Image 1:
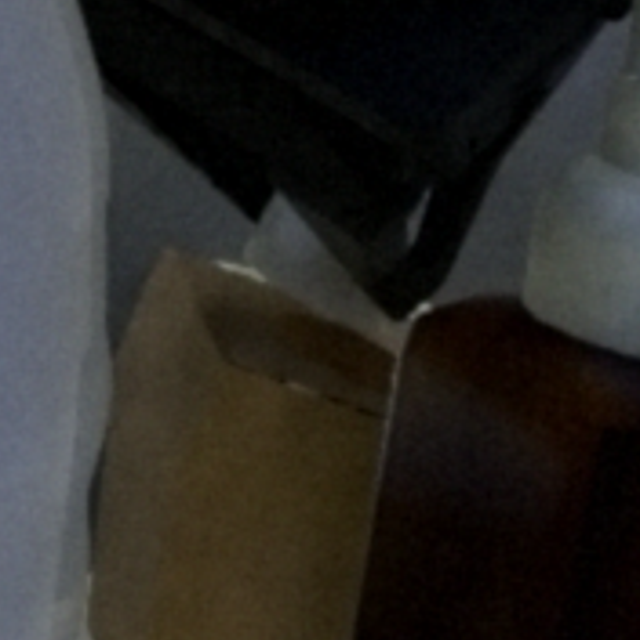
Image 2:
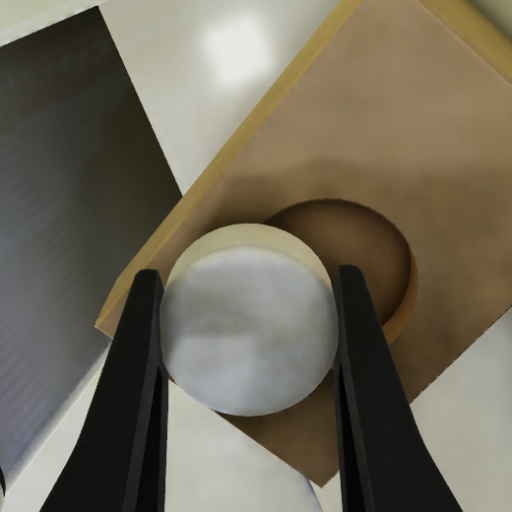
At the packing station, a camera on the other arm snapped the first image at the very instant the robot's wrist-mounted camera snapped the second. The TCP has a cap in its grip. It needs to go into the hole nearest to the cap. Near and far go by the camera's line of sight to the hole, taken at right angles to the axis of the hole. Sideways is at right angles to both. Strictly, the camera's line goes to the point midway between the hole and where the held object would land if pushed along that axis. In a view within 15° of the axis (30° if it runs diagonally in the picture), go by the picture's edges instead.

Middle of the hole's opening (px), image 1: x=356, y=357
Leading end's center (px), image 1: x=312, y=292
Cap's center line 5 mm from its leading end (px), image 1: x=324, y=269
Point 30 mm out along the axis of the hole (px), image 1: x=423, y=219
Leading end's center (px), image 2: x=248, y=306
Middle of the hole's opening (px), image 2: x=324, y=288
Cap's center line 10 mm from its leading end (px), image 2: x=247, y=325
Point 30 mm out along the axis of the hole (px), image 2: x=335, y=362
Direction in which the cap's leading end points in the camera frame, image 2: [0.04, -0.31, 0.95]
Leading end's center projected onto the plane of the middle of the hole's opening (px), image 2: x=249, y=292
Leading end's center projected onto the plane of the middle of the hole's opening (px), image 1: x=299, y=320
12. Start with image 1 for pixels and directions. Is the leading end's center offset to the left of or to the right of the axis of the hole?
Left
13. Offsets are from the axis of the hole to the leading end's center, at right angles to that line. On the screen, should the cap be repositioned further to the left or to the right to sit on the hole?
It should be repositioned further to the right.
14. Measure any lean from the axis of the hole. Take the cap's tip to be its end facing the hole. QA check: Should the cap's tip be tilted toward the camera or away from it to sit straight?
The tip should be tilted 4° away from the camera.
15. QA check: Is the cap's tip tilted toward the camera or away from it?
The tip is tilted 4° toward the camera.
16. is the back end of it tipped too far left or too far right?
right
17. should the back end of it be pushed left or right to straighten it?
left
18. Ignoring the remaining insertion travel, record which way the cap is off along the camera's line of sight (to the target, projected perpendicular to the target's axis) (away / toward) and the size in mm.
Away, 5.5 mm
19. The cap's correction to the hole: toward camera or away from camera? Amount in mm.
Toward camera, 5.5 mm.
